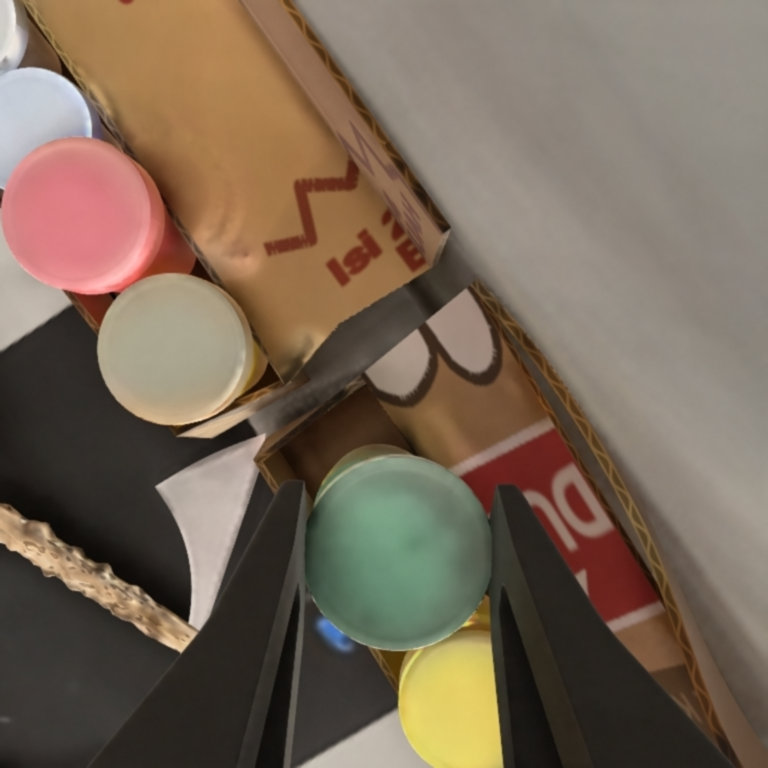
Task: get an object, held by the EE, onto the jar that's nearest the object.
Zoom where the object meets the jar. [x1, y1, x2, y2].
[240, 340, 590, 690]
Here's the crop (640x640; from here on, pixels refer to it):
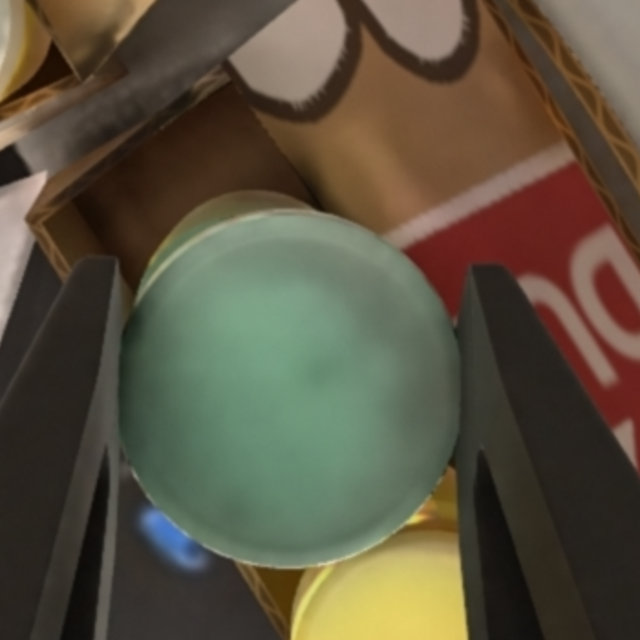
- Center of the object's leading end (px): [285, 375]
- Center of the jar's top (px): [245, 330]
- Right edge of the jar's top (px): [361, 330]
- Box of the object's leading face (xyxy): [119, 209, 450, 542]
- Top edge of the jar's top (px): [245, 214]
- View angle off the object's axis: 9 degrees
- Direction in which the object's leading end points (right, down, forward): [-0.03, 0.05, 1.00]
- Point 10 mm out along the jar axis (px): [241, 348]
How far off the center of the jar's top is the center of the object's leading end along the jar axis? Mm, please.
Can't tell exactly from nearly end-on: probably 23 to 41 mm. A look from the side would help.
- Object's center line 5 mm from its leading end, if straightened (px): [284, 387]
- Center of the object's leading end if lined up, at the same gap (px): [233, 382]
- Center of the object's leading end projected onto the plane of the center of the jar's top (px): [289, 323]
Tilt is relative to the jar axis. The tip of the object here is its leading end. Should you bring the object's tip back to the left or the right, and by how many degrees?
The right, 3°
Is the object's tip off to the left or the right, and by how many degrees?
The left, 3°
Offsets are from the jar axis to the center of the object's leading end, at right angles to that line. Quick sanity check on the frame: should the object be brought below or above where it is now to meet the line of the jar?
Below
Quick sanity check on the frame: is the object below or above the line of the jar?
Above
